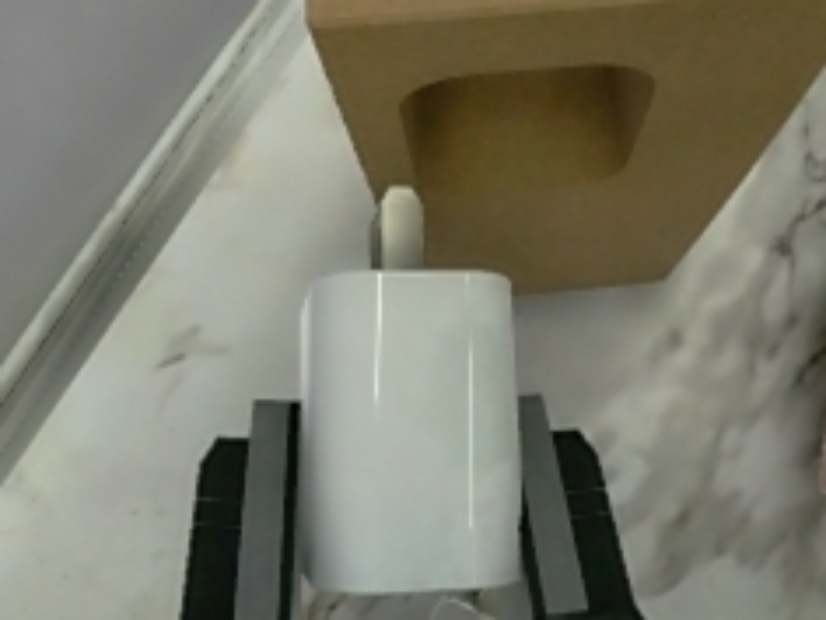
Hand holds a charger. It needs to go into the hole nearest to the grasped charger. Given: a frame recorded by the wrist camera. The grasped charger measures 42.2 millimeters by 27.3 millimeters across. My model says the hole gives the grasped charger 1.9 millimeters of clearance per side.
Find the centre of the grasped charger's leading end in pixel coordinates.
(394, 199)
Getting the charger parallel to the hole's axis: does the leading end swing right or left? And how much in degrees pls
0.4° left
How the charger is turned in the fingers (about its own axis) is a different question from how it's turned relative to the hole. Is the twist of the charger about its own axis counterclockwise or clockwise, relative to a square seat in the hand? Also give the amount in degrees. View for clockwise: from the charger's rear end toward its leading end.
5.1° clockwise
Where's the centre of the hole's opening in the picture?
(525, 141)
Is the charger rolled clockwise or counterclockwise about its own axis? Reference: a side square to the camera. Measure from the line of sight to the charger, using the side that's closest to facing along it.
Clockwise
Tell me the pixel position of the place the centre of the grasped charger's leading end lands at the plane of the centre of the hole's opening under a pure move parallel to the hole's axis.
(394, 198)
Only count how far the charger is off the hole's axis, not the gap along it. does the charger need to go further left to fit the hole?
no
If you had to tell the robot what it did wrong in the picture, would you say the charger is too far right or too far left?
I'd say it's too far left.
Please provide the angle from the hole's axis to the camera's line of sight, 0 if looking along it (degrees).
70.0
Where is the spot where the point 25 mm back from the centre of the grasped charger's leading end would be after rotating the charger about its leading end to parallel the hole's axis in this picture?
(399, 359)
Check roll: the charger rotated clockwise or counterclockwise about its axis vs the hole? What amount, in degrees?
13.4° clockwise
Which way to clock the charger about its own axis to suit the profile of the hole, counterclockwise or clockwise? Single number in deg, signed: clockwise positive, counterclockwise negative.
-13.4
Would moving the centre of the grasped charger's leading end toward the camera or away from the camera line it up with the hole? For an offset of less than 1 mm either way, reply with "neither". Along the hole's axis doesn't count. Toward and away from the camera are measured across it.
Toward
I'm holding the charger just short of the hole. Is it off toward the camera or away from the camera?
It's off away from the camera.
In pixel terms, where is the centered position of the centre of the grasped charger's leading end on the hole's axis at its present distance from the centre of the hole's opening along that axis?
(525, 143)
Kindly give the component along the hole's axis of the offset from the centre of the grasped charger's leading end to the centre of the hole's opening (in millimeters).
0.3
